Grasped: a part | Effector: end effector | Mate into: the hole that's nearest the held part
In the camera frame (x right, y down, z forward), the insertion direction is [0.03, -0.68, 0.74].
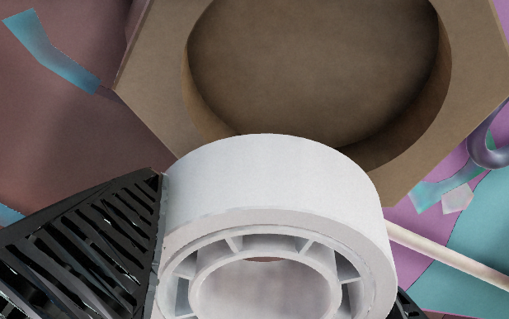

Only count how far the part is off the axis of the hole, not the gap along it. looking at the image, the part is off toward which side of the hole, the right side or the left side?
the left side
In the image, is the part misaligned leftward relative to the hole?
Yes
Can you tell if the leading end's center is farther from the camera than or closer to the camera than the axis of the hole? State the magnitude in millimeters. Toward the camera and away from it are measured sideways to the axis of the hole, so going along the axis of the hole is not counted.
24.6 mm farther
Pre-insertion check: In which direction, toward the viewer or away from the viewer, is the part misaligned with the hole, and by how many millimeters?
Away from the viewer, 24.6 mm
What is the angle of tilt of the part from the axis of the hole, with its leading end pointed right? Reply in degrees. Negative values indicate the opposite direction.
-1
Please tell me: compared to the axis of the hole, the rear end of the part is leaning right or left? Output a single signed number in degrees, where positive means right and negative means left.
1
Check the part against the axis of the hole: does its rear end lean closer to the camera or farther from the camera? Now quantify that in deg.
1° closer
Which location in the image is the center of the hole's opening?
(313,87)
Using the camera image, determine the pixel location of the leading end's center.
(264,223)
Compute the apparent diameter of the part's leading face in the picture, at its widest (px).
233
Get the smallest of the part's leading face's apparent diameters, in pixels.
160
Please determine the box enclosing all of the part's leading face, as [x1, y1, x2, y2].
[147, 132, 380, 292]
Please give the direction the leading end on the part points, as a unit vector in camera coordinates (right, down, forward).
[0.01, -0.66, 0.75]
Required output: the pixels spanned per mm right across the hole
4.7
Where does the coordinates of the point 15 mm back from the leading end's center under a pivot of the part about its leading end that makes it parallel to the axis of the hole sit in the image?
(263,278)
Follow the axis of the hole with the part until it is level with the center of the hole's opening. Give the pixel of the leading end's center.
(264,172)
